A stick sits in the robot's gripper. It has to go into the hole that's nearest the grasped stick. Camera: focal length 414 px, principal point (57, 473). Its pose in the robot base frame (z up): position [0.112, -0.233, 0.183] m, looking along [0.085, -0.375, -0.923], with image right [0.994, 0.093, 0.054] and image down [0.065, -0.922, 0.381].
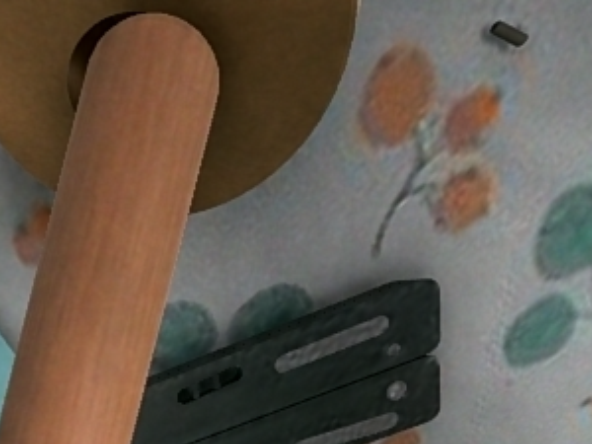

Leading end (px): (154, 76)
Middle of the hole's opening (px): (133, 92)
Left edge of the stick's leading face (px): (92, 60)
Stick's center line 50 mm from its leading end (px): (91, 325)
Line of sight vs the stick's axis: 47 deg
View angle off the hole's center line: 44 deg
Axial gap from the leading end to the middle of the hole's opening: 2 mm
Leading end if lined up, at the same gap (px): (131, 102)
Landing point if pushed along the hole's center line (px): (156, 65)
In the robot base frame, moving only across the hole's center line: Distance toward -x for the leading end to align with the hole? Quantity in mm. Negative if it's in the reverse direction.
3
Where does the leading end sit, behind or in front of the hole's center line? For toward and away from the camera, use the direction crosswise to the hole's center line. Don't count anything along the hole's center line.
In front
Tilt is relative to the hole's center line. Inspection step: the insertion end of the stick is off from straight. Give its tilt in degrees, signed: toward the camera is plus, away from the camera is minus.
5°
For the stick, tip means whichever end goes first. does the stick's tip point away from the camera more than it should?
no
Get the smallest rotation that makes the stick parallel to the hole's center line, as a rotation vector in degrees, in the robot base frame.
[-5, 1, 0]
